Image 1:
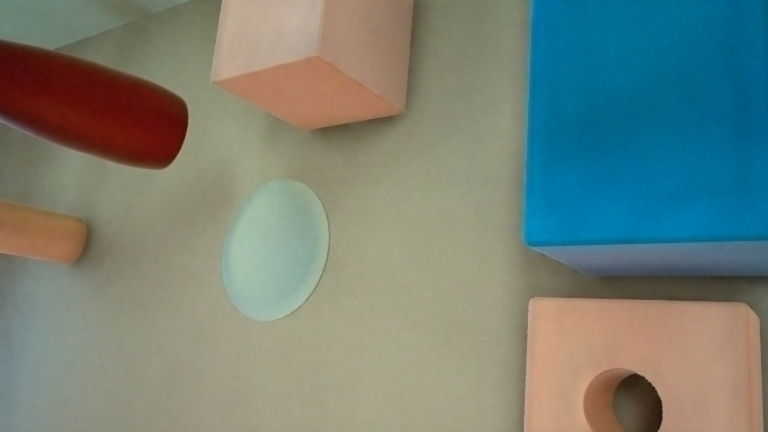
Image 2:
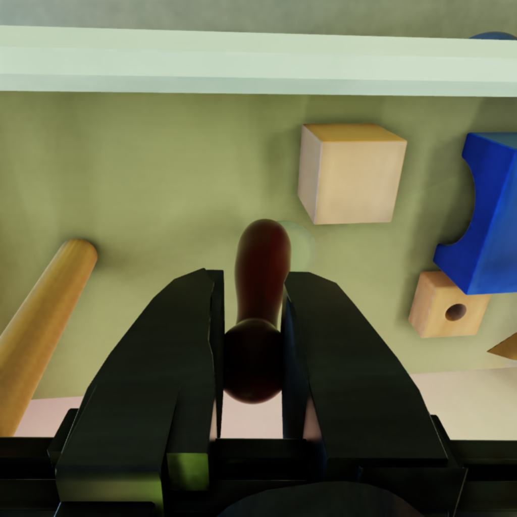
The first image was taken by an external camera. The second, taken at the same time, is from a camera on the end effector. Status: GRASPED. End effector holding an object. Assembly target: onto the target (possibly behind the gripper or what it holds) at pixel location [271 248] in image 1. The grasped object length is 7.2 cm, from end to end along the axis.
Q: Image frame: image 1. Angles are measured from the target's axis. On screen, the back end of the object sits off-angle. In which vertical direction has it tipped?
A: Down
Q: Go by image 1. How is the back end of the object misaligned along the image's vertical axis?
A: Tilted down
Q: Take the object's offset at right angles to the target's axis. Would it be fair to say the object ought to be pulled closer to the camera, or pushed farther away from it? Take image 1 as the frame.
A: pulled
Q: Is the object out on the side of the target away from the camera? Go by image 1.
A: Yes
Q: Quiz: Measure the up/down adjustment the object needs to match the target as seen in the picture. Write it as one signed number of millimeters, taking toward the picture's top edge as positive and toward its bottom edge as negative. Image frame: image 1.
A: -17.4 mm
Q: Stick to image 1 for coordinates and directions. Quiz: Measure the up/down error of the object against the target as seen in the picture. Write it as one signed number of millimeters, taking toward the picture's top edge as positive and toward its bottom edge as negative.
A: +17.4 mm
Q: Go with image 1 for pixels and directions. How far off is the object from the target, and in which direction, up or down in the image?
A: 17.4 mm up
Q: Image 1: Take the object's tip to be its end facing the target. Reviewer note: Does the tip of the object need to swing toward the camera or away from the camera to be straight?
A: The tip needs to swing 9° away from the camera.
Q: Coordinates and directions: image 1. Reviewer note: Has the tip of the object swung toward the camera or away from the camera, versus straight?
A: The tip has swung 9° toward the camera.
